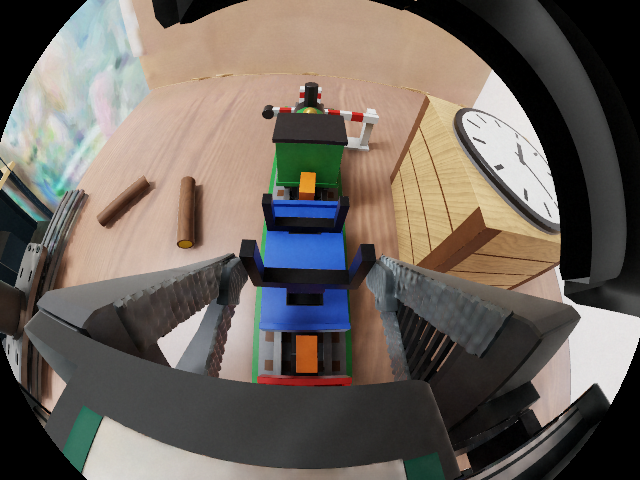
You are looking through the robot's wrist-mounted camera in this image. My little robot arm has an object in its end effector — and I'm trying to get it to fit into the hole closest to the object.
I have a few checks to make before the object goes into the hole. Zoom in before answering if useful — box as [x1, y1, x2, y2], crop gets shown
[250, 240, 350, 340]
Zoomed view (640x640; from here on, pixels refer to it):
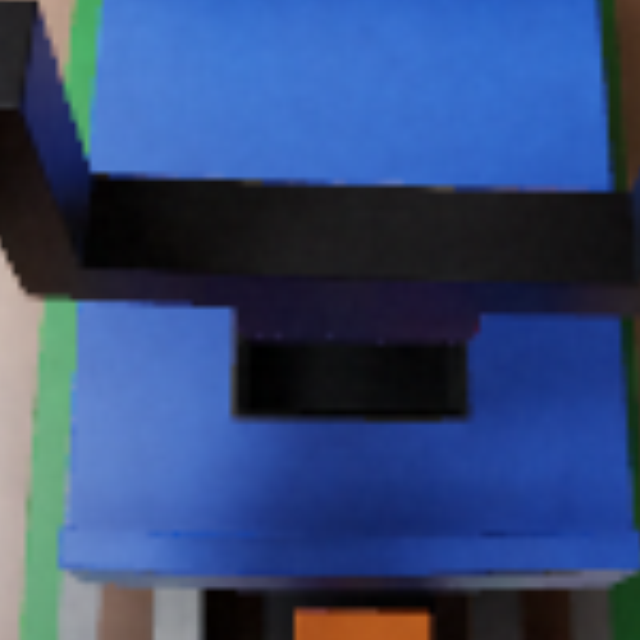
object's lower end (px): (356, 304)
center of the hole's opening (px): (350, 363)
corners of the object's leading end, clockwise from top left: (246, 261), (467, 267), (468, 347), (242, 340)
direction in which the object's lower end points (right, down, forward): [-0.08, 0.52, 0.85]

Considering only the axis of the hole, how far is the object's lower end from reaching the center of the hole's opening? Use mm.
Hard to tell when looking along the axis: probably 17 to 33 mm. A side view would help.
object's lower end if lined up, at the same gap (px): (356, 303)
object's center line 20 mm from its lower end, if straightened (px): (364, 230)
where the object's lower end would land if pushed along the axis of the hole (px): (350, 364)

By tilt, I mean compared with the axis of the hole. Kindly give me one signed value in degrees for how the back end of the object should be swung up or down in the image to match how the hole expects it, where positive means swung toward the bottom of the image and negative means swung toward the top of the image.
+4°
